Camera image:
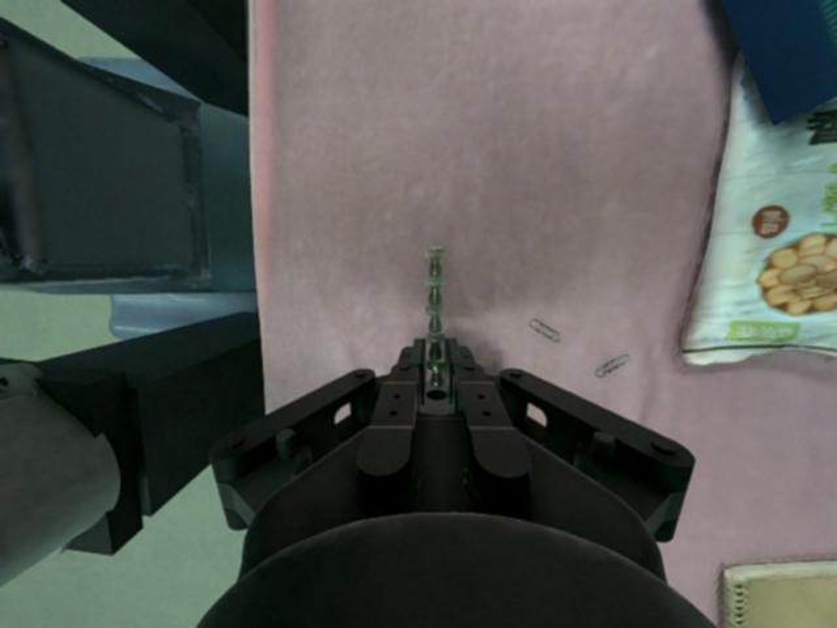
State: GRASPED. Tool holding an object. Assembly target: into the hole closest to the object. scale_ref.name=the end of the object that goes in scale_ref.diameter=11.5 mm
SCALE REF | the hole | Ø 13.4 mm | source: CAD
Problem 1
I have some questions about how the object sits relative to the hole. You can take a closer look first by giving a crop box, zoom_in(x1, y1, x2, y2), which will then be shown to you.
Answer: zoom_in(370, 300, 510, 440)
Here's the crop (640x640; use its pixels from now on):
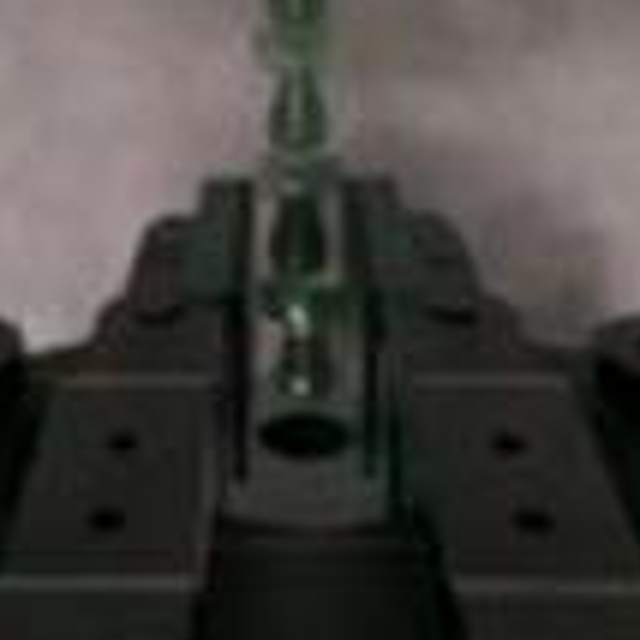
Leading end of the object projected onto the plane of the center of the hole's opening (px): [306, 449]
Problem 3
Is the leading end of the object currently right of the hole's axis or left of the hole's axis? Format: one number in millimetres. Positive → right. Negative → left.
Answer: 0.0
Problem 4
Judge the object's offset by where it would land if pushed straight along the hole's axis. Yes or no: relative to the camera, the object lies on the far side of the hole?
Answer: No
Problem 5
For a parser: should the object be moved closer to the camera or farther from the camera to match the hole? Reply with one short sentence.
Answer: It should be moved farther from the camera.
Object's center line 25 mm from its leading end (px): [303, 208]
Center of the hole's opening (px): [306, 435]
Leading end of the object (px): [306, 399]
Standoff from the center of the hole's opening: 7.0 mm
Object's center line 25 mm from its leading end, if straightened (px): [304, 214]
